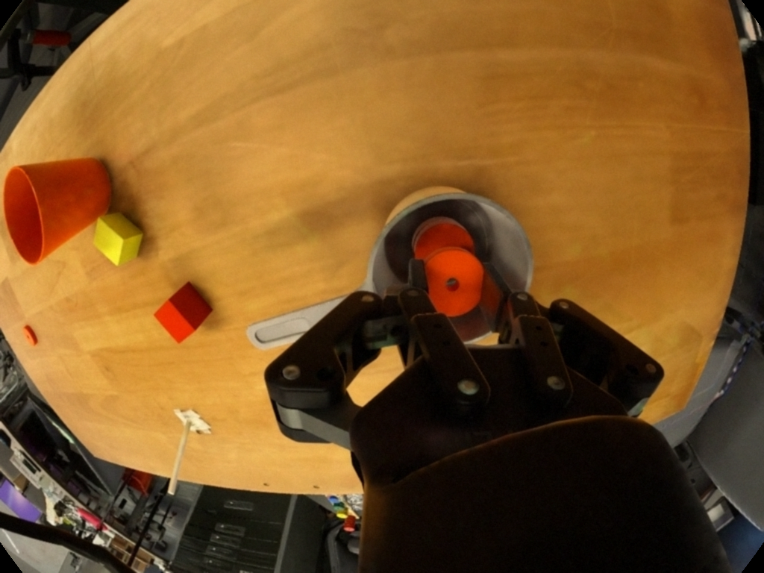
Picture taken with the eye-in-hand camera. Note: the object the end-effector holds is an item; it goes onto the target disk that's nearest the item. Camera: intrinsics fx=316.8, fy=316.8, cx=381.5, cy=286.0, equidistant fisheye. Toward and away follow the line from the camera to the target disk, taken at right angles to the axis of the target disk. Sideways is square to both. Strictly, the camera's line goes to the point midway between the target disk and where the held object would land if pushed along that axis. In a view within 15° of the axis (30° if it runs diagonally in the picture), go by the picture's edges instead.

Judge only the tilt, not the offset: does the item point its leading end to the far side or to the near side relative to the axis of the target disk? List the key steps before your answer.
If it were straight, the item would be seen about 27° from end-on
It's seen about 18° from end-on
Its rear end leans 27 - 18 = 9° to the near side, so its leading end points to the far side
=> far side
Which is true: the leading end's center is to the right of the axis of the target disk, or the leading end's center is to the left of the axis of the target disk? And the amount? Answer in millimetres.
3.0 mm left
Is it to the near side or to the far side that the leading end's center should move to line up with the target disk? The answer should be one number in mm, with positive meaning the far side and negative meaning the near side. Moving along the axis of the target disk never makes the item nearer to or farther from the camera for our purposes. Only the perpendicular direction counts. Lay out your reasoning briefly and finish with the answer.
Leading end at x=449, y=279, target disk at x=445, y=253
Gap along the axis ≈ 20.6 mm
Pushed straight on, it lands at x=444, y=264
Its miss has a component of 10.3 px to the far side
Scale that way ≈ 1.51 px/mm
Offset = 10.3 / 1.51 = 6.8 mm
=> -6.8
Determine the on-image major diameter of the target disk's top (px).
61
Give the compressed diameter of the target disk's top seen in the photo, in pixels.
56
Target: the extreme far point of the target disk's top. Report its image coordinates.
x=455, y=278
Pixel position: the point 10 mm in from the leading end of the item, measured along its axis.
x=453, y=284
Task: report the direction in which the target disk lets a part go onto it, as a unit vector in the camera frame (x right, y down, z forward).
[0.03, -0.45, 0.89]
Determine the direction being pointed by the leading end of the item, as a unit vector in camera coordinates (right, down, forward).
[0.02, -0.28, 0.96]
